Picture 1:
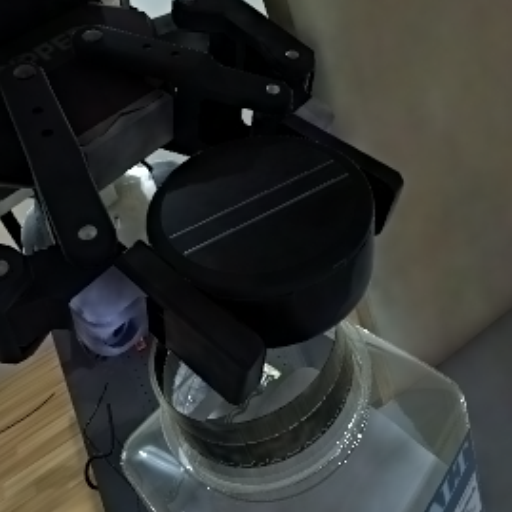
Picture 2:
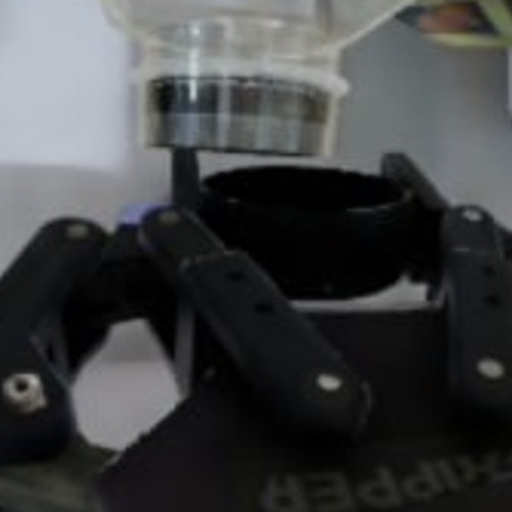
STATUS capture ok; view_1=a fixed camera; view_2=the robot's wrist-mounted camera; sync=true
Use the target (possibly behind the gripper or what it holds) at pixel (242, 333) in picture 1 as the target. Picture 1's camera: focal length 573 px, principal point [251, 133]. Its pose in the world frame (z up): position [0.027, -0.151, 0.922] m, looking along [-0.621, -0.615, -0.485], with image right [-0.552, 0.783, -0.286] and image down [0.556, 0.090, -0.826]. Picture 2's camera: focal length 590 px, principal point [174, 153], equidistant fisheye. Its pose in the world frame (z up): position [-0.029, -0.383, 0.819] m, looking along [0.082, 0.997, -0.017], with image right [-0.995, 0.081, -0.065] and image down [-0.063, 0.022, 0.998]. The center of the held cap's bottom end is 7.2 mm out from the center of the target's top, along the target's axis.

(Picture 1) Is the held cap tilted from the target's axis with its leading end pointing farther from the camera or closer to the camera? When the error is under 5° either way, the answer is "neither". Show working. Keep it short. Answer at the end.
Leading end at [266, 258]
20 mm back along its center line: [257, 200]
If it were straight, that would be at [243, 198]
The difference has a component of 5.6 px closer to the camera
At about 2.42 px/mm, that's 5.6 / 2.42 = 2.3 mm
Its rear end leans asin(2.3 / 20) = 7° that way, so its leading end points farther from the camera
Final answer: farther

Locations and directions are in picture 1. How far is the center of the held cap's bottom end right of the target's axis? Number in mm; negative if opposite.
12.6

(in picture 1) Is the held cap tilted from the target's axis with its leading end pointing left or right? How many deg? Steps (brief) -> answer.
Leading end at [266, 258]
20 mm back along its center line: [257, 200]
If it were straight, that would be at [243, 198]
The difference has a component of 11.7 px right
At about 4.15 px/mm, that's 11.7 / 4.15 = 2.8 mm
Its rear end leans asin(2.8 / 20) = 8° that way, so its leading end points left
Final answer: left, 8°

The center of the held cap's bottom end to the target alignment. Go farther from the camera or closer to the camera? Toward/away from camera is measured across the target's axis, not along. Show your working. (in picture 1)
Picture 1: leading end at [266, 258], target at [242, 333]
Picture 2: leading end at [305, 184], target at [234, 151]
Let g be the gap along the axis, d the offset away from picture 1's camera, and s the offset to the right in picture 1
s ≈ 12.6 mm
In picture 1 it looks 14.1 mm out along the axis: 0.69 g + 0.73 d - 0.05 s = 14.1
In picture 2 it looks 7.2 mm out along the axis: 1.0 g - 0.02 d + 0.02 s = 7.2
Solving: g = 7.2 mm, d = 13.4 mm
Final answer: closer

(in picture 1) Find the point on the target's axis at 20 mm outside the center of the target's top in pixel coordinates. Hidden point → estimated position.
[217, 275]

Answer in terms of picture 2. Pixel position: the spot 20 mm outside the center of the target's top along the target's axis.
[229, 230]

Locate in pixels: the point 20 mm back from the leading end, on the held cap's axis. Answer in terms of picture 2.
[300, 260]

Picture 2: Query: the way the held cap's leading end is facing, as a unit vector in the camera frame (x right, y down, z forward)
[0.01, -0.99, -0.16]

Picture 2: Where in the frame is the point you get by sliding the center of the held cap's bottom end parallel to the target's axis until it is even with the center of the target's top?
[306, 155]

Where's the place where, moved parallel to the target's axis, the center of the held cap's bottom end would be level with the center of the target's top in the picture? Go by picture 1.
[273, 277]
